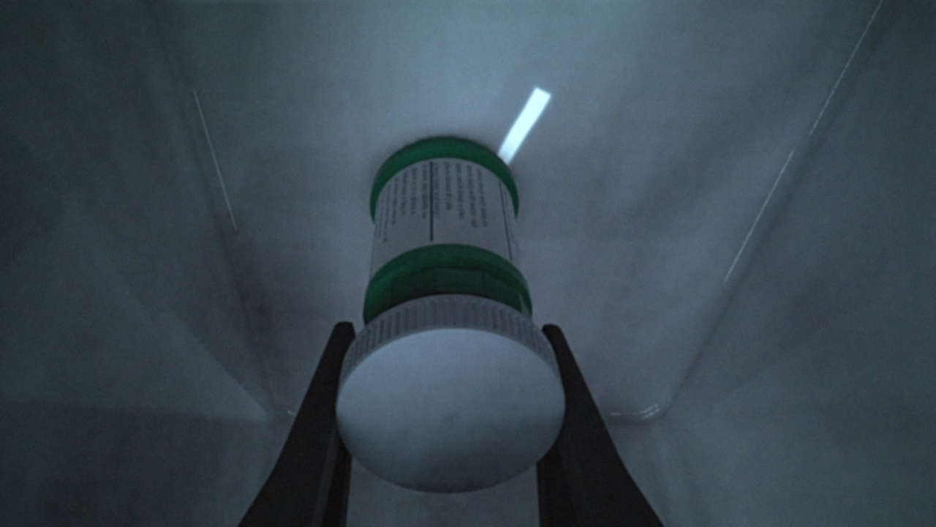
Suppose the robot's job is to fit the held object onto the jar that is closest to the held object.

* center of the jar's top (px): [449, 350]
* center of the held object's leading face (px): [450, 384]
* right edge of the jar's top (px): [535, 347]
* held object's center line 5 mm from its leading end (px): [451, 403]
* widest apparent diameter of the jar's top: 172 px
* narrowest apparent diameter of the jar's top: 105 px
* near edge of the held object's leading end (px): [447, 294]
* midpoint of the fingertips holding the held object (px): [447, 332]
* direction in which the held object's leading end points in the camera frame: [-0.05, -0.51, 0.86]
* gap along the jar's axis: 9.3 mm
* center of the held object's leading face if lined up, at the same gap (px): [450, 389]
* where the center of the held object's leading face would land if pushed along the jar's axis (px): [449, 345]
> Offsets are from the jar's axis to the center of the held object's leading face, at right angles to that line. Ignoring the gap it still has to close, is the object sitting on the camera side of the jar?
Yes
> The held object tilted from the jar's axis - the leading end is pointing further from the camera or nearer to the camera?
further
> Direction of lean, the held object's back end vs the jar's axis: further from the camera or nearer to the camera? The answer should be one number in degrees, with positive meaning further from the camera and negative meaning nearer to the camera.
-13
